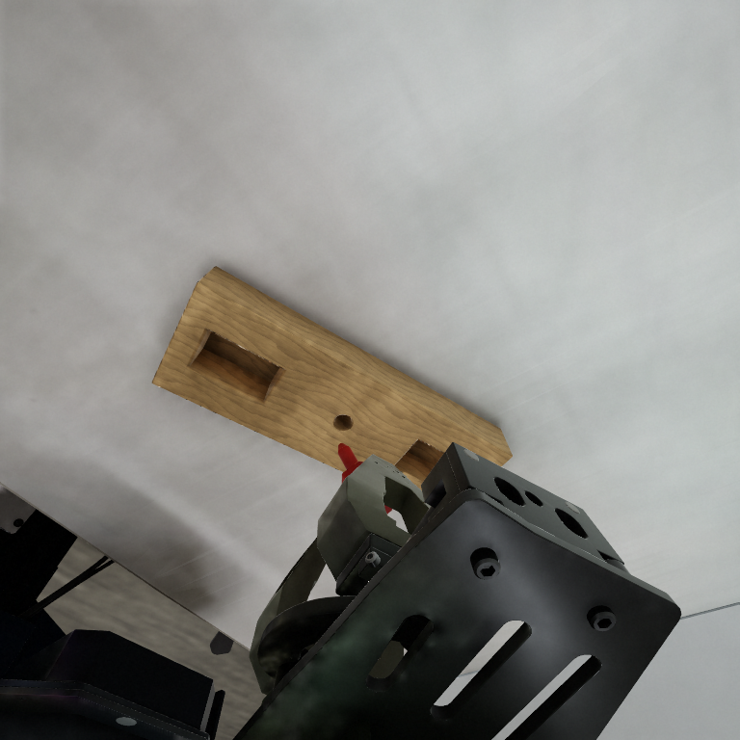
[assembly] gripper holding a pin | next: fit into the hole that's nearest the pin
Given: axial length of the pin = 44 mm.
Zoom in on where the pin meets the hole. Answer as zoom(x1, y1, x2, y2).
zoom(280, 400, 380, 500)
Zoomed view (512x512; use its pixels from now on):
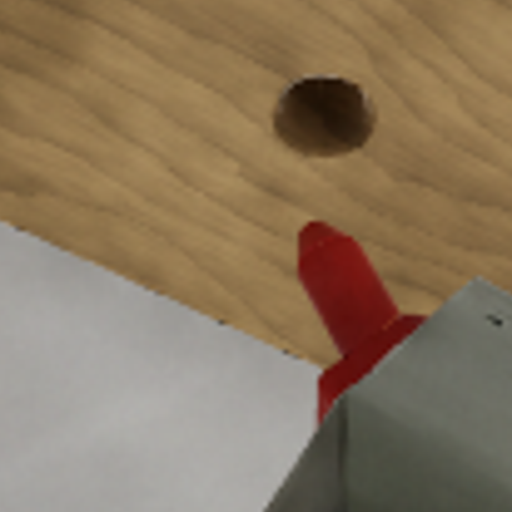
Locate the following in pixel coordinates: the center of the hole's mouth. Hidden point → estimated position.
(323, 116)
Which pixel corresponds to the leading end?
(311, 231)
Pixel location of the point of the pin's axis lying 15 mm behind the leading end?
(369, 331)
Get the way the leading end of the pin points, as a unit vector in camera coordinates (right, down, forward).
[-0.42, -0.50, 0.76]
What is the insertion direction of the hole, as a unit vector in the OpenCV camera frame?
[-0.01, -0.51, 0.86]
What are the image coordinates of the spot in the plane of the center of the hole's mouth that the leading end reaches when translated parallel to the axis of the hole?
(318, 149)
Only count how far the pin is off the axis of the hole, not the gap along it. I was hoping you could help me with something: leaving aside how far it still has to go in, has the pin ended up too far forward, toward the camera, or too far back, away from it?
back
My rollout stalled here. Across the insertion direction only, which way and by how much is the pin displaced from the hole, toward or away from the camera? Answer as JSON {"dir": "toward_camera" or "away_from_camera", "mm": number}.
{"dir": "away_from_camera", "mm": 4.4}
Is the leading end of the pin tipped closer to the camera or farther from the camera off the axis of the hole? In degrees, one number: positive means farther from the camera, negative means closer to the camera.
-0.4
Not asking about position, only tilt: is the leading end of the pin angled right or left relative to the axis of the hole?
Left
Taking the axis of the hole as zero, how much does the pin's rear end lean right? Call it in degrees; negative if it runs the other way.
+24.3
